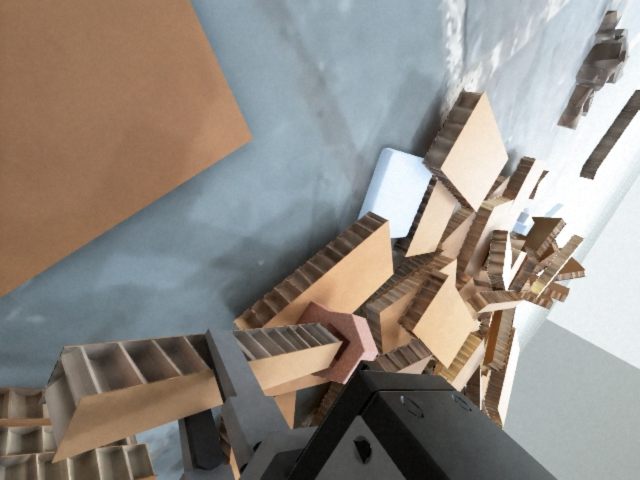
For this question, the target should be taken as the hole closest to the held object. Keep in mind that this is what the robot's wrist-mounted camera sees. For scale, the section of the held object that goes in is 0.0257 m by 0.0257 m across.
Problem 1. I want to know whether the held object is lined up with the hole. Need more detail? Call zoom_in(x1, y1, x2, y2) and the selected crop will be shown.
zoom_in(240, 270, 390, 420)
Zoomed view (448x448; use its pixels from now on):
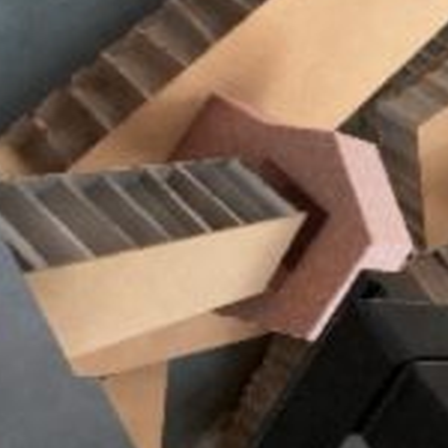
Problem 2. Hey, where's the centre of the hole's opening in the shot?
[271, 222]
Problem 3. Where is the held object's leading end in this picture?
[251, 222]
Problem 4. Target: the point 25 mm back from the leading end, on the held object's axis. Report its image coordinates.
[201, 233]
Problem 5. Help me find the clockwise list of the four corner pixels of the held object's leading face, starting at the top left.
[240, 156], [307, 213], [263, 291], [199, 231]
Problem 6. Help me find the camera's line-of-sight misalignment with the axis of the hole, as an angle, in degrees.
31
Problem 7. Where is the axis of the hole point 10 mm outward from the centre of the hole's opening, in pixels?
[253, 220]
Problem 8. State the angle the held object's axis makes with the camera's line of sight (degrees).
32
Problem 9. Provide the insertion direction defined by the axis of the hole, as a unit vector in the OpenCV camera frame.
[0.54, 0.34, 0.77]
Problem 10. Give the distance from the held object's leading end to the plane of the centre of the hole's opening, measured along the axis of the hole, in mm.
4.9
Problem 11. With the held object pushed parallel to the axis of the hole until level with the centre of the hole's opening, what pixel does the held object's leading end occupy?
[260, 223]
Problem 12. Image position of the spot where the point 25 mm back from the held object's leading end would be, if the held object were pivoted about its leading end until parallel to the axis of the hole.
[201, 216]
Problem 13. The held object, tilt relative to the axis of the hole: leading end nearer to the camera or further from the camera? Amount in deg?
1 deg further
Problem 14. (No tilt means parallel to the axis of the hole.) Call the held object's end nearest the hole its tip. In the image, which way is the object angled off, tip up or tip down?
Tip up
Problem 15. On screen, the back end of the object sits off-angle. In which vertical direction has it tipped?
Down
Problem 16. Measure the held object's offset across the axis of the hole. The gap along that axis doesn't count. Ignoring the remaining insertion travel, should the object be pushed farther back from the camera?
No.
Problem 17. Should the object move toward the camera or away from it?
toward
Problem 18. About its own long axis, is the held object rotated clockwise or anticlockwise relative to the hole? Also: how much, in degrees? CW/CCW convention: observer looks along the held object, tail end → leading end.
2 deg anticlockwise
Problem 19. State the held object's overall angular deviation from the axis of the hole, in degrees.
10
